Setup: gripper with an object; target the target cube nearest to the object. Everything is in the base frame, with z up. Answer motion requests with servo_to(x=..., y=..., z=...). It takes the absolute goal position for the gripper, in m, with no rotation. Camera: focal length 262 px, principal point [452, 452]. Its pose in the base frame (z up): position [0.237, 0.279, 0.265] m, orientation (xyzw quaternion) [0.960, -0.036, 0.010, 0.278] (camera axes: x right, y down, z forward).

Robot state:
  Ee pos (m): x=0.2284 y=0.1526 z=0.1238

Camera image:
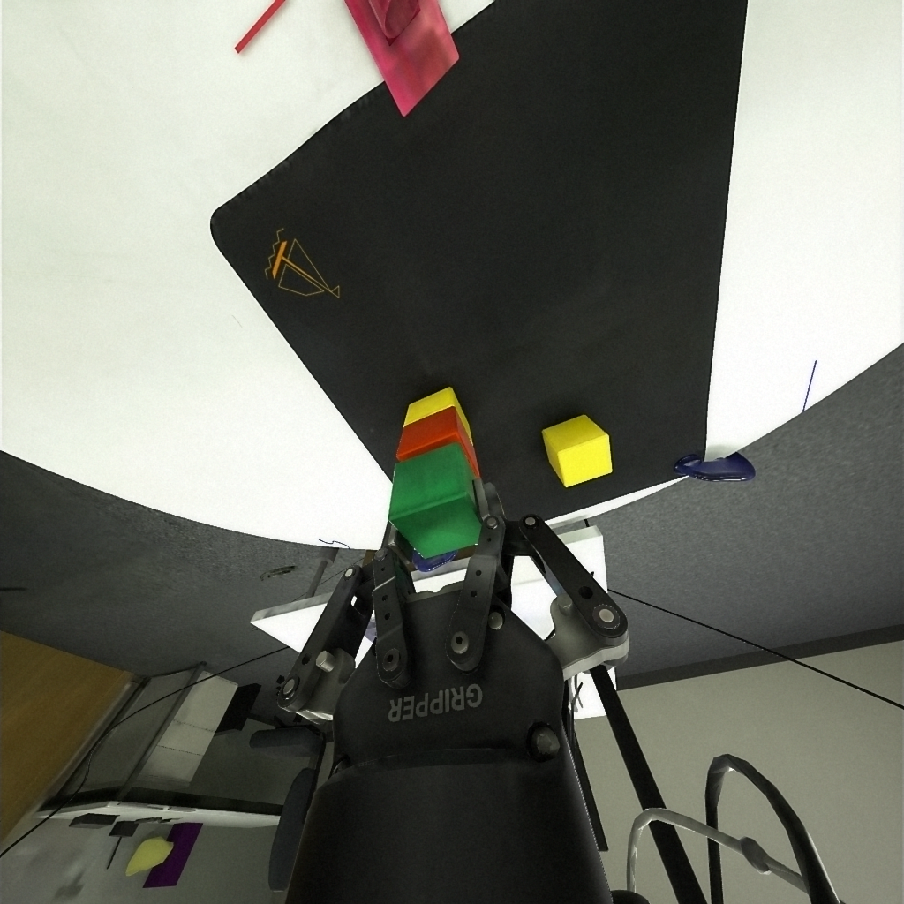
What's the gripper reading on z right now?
0.1238 m
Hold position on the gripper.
servo_to(x=0.2284, y=0.1526, z=0.1238)
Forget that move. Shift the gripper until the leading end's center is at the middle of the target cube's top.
servo_to(x=0.2287, y=0.1555, z=0.1207)
